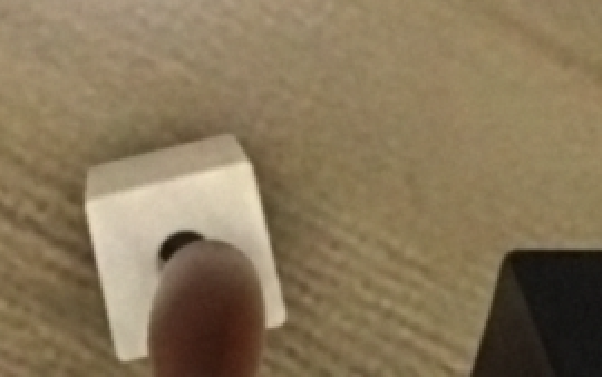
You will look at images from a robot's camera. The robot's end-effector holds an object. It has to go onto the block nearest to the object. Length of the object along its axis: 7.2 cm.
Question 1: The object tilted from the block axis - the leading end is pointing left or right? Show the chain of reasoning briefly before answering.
Leading end at (209, 288)
30 mm back along its center line: (209, 363)
If it were straight, that would be at (228, 352)
The difference has a component of 21.0 px left
At about 6.91 px/mm, that's 21.0 / 6.91 = 3.0 mm
Its rear end leans asin(3.0 / 30) = 6° that way, so its leading end points right
So: right

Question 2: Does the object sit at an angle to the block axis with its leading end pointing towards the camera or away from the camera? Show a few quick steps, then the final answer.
Leading end at (209, 288)
30 mm back along its center line: (209, 363)
If it were straight, that would be at (228, 352)
The difference has a component of 5.9 px away from the camera
At about 7.02 px/mm, that's 5.9 / 7.02 = 0.8 mm
Its rear end leans asin(0.8 / 30) = 2° that way, so its leading end points towards the camera
So: towards

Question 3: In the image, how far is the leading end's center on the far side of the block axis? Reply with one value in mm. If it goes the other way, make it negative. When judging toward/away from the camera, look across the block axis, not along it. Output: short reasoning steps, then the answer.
Leading end at (209, 288), block at (186, 262)
Gap along the axis ≈ 3.0 mm
Pushed straight on, it lands at (208, 283)
Its miss has a component of 26.1 px away from the camera
Scale that way ≈ 5.88 px/mm
Offset = 26.1 / 5.88 = 4.4 mm
So: 4.4
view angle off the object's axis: 20°
